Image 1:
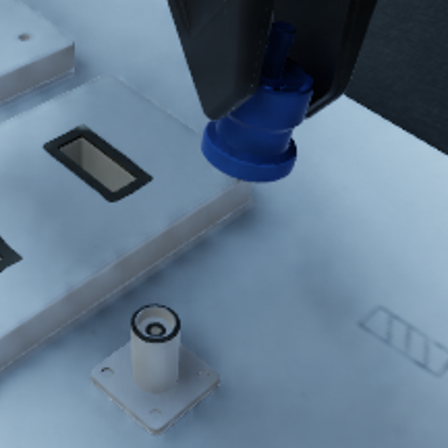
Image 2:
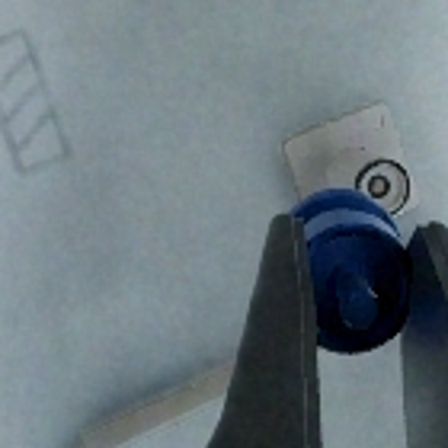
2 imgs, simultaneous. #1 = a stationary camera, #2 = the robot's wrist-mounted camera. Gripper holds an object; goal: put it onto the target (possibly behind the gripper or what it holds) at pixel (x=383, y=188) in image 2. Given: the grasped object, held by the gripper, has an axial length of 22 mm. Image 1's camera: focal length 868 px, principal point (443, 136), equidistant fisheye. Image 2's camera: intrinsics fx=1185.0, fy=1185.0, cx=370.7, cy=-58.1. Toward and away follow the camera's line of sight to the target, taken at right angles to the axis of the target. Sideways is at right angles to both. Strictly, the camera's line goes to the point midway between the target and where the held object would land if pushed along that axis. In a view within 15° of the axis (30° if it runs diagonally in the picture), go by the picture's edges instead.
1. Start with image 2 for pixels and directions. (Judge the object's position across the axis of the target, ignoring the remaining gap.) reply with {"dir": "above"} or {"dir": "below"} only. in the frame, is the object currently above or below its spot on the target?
{"dir": "below"}
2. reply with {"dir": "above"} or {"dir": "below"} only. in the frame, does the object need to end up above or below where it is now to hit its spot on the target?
{"dir": "above"}
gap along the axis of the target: 30 mm
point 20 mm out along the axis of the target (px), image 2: (432, 212)
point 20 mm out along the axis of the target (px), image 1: (158, 237)
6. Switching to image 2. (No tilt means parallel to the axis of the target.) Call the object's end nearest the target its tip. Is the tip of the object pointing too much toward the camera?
No
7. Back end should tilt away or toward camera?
away
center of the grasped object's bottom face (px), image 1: (246, 156)
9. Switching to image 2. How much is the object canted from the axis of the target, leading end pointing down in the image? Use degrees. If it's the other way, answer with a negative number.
-7.7
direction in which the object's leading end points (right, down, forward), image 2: [-0.13, 0.00, 0.99]
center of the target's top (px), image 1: (155, 321)
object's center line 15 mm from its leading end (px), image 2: (352, 289)
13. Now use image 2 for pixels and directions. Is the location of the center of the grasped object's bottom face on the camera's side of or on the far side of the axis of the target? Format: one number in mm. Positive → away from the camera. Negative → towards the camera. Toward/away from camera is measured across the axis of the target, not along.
-12
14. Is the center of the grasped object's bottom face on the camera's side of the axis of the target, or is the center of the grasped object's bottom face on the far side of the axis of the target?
camera's side
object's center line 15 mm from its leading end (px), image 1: (270, 70)
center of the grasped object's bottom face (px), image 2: (337, 251)
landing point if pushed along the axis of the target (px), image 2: (278, 207)
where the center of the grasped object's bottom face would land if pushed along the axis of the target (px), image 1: (230, 288)
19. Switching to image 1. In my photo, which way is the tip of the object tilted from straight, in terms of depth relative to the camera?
Toward the camera
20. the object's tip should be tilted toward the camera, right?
no
